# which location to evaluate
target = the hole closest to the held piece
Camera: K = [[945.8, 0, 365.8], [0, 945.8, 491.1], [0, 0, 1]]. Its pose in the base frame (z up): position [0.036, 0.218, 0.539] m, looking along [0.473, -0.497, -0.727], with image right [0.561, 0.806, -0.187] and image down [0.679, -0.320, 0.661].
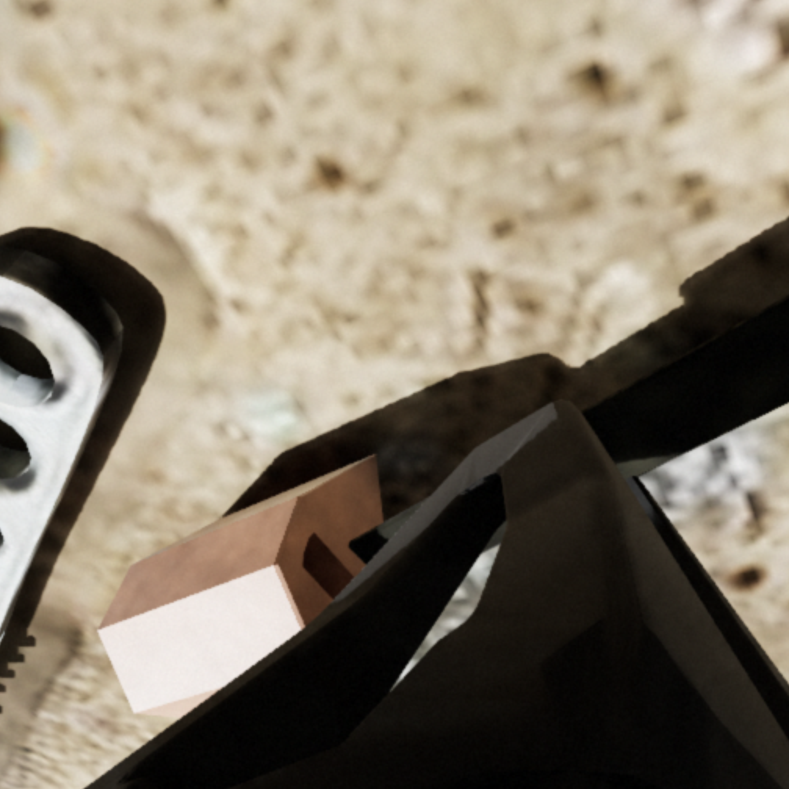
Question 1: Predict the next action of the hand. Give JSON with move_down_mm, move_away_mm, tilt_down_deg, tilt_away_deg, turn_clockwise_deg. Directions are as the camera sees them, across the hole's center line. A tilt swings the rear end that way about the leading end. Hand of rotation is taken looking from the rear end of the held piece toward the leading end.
{"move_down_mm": 0.3, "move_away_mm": -2.0, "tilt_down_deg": 7, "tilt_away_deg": 7, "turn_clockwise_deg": -6}
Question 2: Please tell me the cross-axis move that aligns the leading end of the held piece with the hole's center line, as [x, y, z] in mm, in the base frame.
[-1.0, 0.0, 1.8]
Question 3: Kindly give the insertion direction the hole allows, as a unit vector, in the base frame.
[0.00, -1.00, 0.00]
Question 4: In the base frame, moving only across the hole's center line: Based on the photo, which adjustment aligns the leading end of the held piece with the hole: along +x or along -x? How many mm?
-x, 1.0 mm
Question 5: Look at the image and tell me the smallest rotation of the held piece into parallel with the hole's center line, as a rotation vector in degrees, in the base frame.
[-1, 0, -10]
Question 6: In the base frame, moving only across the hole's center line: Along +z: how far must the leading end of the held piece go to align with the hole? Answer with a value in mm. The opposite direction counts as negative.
+1.8
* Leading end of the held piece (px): (372, 569)
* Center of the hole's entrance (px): (339, 583)
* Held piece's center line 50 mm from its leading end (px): (687, 403)
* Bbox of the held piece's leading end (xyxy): [346, 542, 398, 595]
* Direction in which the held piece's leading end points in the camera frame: [-0.70, 0.42, 0.58]
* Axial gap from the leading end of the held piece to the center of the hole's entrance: 4.8 mm
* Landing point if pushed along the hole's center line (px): (345, 578)
